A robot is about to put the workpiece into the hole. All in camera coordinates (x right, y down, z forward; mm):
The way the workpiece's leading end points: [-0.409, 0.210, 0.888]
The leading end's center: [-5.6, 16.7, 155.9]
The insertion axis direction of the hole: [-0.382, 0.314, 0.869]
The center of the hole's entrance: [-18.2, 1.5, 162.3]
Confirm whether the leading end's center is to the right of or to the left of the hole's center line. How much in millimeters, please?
right, 11 mm
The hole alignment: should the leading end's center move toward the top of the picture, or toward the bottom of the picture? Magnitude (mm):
up, 16 mm
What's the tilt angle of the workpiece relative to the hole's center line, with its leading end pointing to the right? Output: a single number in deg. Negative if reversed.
-2
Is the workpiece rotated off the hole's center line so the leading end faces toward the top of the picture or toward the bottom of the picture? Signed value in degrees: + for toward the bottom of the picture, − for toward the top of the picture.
-6
